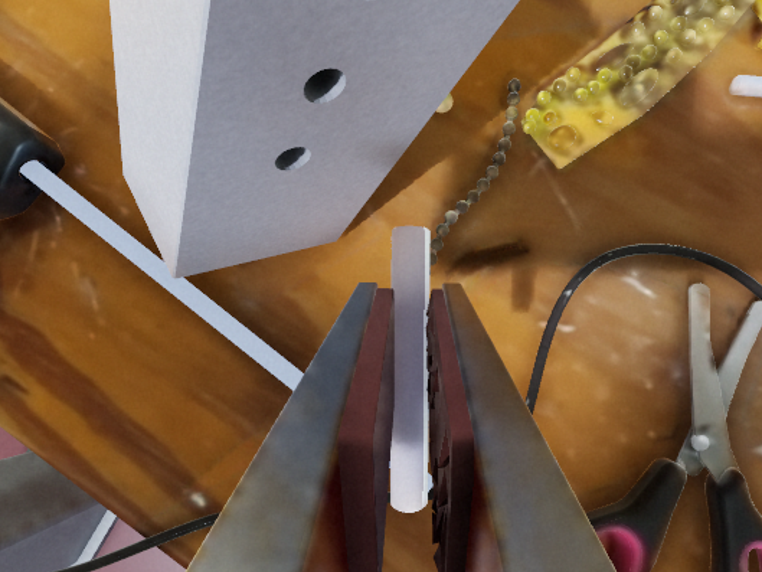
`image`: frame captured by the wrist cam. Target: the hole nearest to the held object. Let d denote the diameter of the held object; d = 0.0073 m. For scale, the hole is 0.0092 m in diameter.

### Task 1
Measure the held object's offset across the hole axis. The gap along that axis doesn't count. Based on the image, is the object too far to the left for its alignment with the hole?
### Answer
No
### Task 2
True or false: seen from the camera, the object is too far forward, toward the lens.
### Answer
True
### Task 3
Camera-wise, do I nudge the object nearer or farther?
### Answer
farther
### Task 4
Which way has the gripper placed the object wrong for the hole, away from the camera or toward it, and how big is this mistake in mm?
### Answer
Toward the camera, 4.0 mm.
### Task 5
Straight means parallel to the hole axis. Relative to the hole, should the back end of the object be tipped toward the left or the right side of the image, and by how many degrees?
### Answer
Toward the right side, 28 degrees
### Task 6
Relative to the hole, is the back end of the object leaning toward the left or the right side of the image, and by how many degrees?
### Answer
Toward the left side, 28 degrees
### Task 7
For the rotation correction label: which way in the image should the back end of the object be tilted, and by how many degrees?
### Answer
Right, 28°
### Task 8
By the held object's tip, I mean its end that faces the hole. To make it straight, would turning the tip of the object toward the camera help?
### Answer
No
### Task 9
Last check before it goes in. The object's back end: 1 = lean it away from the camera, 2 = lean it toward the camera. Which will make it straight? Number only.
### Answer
2
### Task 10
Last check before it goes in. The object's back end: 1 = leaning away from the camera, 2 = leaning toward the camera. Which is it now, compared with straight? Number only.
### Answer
1
